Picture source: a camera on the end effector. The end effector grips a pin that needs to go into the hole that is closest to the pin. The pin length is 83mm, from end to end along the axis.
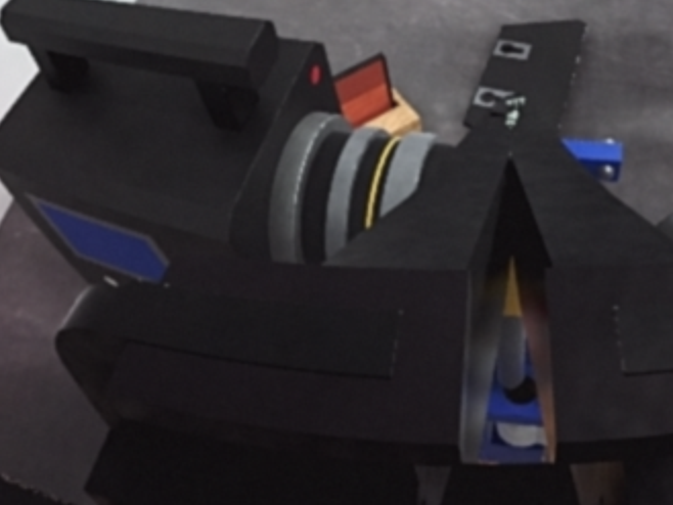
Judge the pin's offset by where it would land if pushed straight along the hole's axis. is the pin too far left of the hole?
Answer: yes
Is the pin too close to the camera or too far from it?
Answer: Too far
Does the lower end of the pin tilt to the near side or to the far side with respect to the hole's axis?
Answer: near side
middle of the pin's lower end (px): (510, 383)
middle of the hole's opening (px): (520, 389)
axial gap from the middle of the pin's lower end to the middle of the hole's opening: 0.9 mm
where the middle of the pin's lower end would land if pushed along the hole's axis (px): (510, 384)
